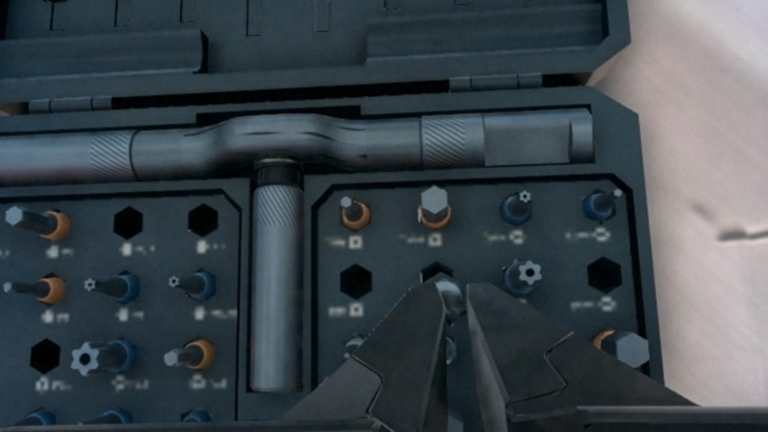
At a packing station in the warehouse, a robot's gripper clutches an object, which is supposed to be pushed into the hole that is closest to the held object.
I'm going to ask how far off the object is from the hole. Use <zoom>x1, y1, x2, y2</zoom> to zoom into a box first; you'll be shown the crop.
<zoom>380, 210, 500, 330</zoom>
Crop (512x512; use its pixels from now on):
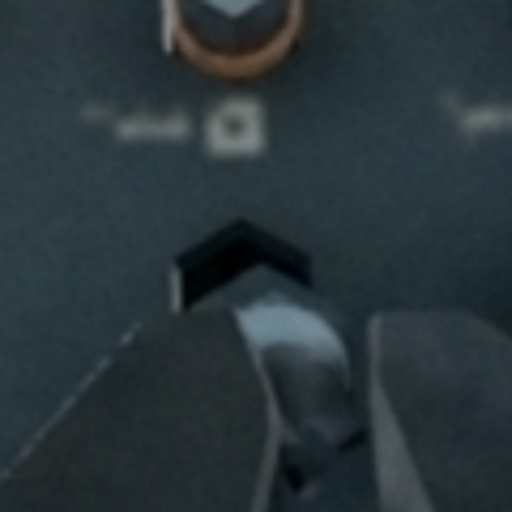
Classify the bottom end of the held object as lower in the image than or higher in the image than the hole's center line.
lower
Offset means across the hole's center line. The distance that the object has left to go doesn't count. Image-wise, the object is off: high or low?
Low
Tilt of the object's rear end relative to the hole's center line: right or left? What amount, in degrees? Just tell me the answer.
right, 3°
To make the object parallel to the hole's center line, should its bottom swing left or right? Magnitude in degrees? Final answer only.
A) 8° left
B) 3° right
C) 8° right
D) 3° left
B
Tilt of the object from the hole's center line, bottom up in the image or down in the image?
up
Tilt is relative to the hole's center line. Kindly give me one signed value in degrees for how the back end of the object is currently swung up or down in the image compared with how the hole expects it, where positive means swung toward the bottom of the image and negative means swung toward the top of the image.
+12°
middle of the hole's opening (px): x=244, y=296
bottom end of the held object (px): x=262, y=341
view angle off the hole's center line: 4°
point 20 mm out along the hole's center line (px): x=243, y=263
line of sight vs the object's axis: 10°
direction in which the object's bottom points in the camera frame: [0.02, -0.04, 1.00]
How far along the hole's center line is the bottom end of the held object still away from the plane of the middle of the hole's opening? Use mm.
Can't tell exactly from nearly end-on: probably 9 to 23 mm. A side view would settle it.
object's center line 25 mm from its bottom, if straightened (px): x=265, y=305
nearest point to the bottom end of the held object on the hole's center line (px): x=243, y=275
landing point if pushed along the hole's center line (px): x=260, y=356
